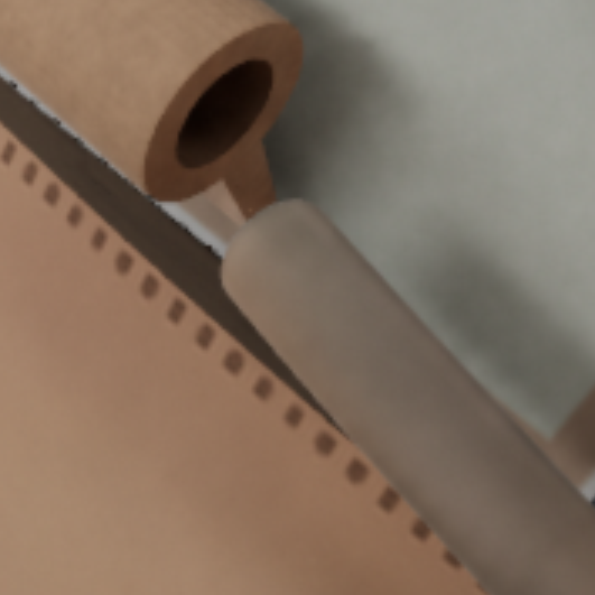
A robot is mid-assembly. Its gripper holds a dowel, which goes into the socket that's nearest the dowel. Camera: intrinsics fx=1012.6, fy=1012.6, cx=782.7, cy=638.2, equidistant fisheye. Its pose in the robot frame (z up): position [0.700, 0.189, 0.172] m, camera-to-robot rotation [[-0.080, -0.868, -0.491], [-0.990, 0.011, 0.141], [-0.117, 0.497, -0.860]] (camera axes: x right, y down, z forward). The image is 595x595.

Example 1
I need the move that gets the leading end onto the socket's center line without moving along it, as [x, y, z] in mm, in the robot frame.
[4.4, -4.7, -8.3]
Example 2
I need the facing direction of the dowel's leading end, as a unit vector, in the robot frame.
[0.74, 0.65, -0.19]
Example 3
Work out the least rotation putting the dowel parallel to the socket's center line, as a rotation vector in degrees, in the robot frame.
[8, -8, 2]
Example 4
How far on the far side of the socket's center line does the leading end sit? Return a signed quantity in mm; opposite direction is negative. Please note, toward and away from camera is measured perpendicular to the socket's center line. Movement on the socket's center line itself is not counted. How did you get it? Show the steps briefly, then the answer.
Leading end at [257, 232], socket at [225, 114]
Gap along the axis ≈ 18.6 mm
Pushed straight in, it lands at [170, 157]
Its miss has a component of 14.4 px to the near side
Scale that way ≈ 3.17 px/mm
Offset = 14.4 / 3.17 = 4.5 mm
=> -4.5
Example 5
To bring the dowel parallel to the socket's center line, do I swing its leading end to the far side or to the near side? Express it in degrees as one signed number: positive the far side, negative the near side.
-9
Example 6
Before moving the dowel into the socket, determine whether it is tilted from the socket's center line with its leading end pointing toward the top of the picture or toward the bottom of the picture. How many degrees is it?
Up, 7°
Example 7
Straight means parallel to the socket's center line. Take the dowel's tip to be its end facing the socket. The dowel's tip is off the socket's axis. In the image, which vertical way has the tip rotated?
Up
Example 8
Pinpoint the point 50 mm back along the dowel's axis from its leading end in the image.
[492, 496]
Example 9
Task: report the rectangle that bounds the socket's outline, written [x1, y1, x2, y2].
[176, 59, 273, 168]
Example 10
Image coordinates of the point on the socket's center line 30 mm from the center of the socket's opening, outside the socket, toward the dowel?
[369, 233]
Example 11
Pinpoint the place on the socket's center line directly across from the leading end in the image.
[312, 185]
